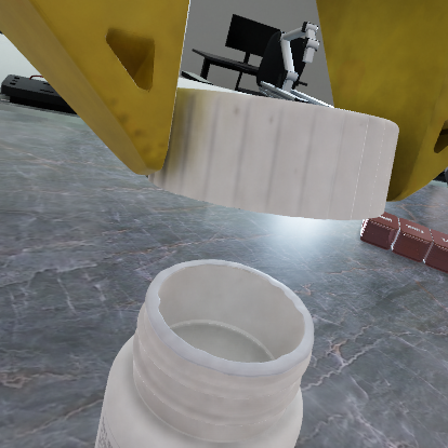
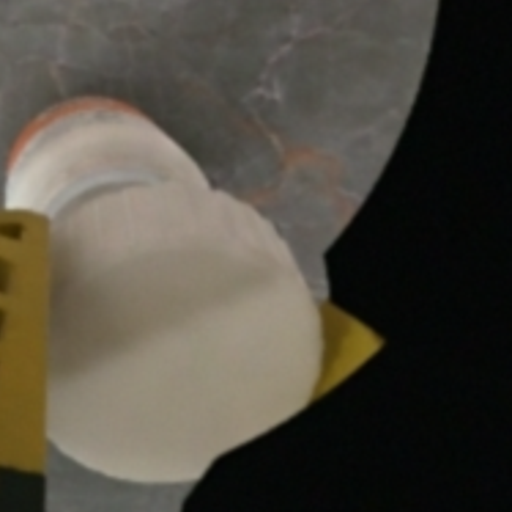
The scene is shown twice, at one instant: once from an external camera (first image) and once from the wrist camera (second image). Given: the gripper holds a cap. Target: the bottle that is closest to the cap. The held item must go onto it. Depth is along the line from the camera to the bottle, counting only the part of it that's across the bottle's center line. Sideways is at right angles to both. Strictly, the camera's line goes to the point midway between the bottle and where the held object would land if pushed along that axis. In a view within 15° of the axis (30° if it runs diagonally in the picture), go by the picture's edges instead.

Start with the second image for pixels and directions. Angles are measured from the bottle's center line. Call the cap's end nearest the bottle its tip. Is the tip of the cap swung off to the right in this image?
Yes.
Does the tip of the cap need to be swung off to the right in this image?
No.
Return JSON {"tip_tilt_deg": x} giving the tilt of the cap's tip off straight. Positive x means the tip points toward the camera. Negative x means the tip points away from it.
{"tip_tilt_deg": 11.5}
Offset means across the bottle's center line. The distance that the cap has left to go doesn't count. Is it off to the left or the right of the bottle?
right
